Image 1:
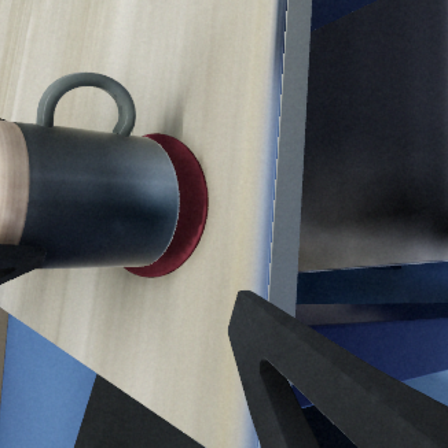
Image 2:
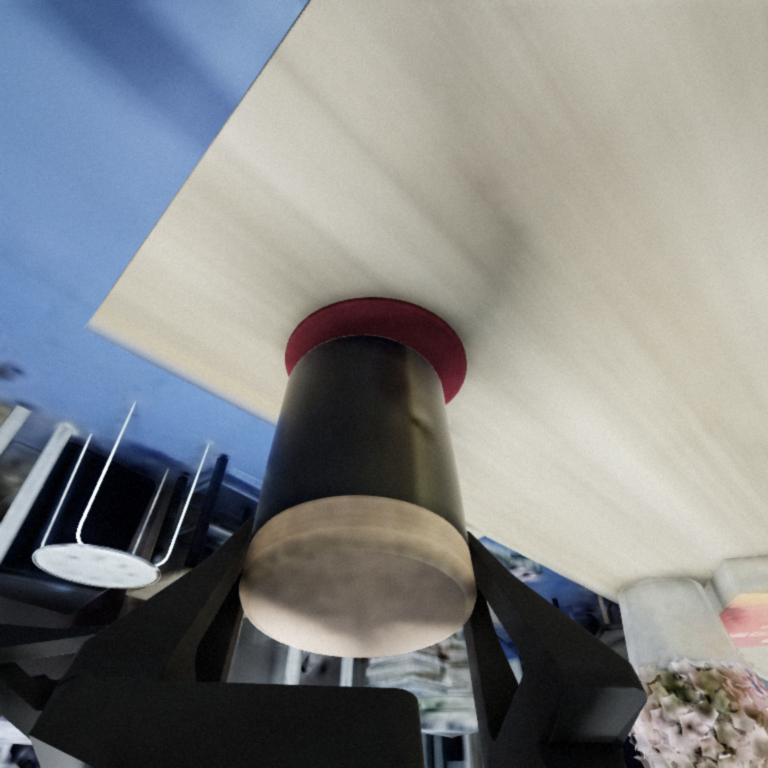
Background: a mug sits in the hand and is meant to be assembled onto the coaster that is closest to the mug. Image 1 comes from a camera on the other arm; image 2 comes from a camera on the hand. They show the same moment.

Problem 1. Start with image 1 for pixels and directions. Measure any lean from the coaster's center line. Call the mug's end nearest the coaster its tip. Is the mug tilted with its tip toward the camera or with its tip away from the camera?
It's tilted 8° with its tip toward the camera.
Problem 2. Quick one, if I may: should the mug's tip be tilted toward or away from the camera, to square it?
Away
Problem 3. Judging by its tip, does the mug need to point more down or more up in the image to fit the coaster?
down
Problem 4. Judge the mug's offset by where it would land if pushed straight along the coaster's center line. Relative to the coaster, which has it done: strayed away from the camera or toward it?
toward
